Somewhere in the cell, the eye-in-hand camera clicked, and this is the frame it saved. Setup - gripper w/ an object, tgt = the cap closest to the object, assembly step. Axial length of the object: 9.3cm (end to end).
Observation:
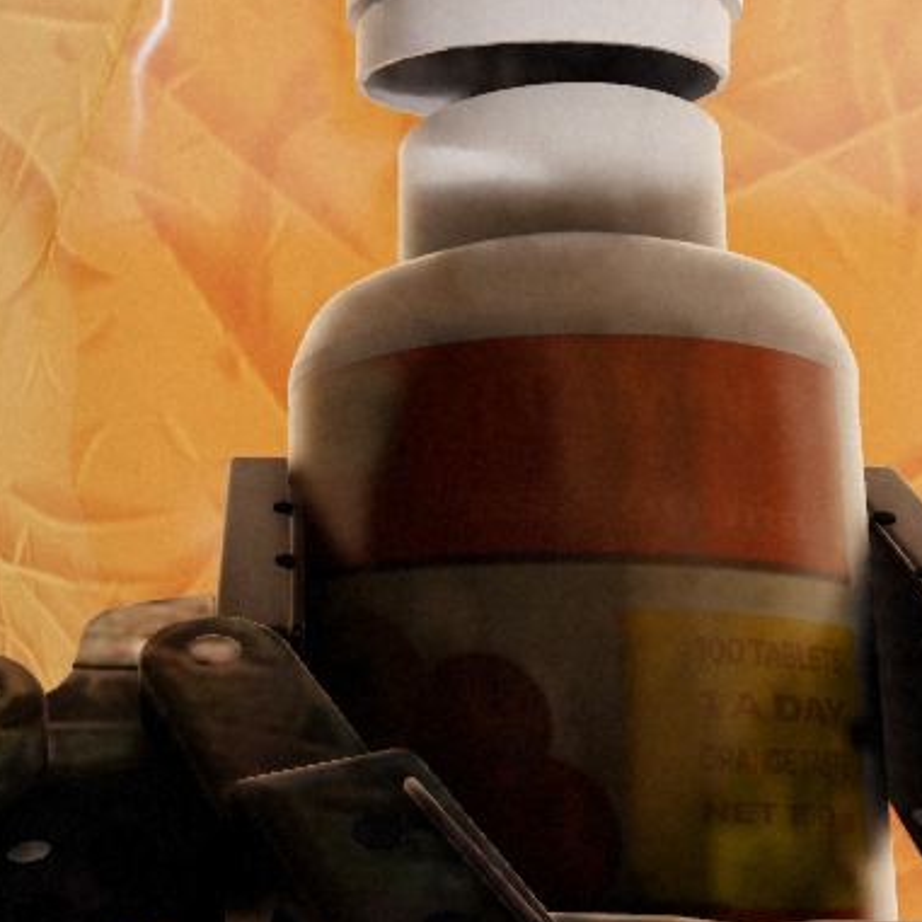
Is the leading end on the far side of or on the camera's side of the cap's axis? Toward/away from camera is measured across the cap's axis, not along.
Far side
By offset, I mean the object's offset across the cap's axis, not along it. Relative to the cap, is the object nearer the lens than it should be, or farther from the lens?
Farther
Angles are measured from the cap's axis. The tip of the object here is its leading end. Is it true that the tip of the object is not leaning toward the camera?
Yes
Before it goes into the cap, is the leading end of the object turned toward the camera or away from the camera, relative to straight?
away
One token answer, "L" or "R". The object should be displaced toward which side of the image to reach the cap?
L
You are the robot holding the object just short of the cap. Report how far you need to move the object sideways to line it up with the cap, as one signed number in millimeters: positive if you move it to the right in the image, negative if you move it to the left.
-2.0 mm
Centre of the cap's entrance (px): [537, 86]
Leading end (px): [556, 151]
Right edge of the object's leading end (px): [719, 144]
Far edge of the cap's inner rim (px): [537, 122]
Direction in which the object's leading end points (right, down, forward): [0.03, -0.96, 0.27]
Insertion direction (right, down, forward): [0.03, -1.00, 0.05]
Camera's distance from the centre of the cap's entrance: 16.9 cm
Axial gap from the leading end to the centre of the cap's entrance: 5.8 mm
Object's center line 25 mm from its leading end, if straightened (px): [551, 390]
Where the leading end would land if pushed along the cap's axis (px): [557, 95]
